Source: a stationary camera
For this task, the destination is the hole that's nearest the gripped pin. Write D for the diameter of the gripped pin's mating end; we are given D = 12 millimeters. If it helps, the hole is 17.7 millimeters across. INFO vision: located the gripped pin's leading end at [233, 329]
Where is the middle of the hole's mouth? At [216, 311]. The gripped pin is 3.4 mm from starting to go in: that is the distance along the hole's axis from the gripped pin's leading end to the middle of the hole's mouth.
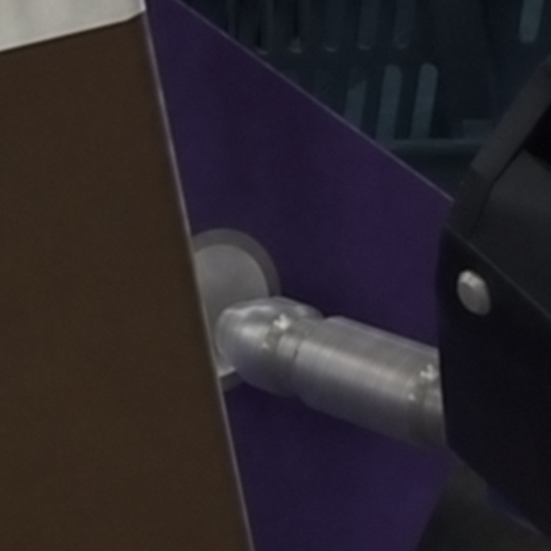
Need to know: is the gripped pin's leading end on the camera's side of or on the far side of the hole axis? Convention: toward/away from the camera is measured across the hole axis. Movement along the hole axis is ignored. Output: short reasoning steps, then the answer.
Leading end at [233, 329], hole at [216, 311]
Gap along the axis ≈ 3.4 mm
Pushed straight in, it lands at [217, 325]
Its miss has a component of 4.2 px away from the camera
Scale that way ≈ 5.92 px/mm
Offset = 4.2 / 5.92 = 0.7 mm
Final answer: Far side
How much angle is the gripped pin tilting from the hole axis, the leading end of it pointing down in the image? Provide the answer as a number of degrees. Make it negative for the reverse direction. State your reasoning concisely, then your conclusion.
Leading end at [233, 329]
30 mm back along its center line: [395, 386]
If it were straight, that would be at [384, 365]
The difference has a component of 18.3 px down in the image
At about 8.17 px/mm, that's 18.3 / 8.17 = 2.2 mm
Its rear end leans asin(2.2 / 30) = 4° that way, so its leading end points up in the image
Final answer: -4
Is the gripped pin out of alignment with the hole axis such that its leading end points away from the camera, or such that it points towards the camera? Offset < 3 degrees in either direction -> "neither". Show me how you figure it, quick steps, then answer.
If it were straight, the gripped pin would be seen about 39° from end-on
It's seen about 45° from end-on
Its rear end leans 45 - 39 = 6° away from the camera, so its leading end points towards the camera
Final answer: Towards
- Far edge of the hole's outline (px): [267, 323]
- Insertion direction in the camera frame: [-0.60, -0.19, 0.77]
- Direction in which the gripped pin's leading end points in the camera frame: [-0.65, -0.28, 0.71]
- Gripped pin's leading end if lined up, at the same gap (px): [232, 315]
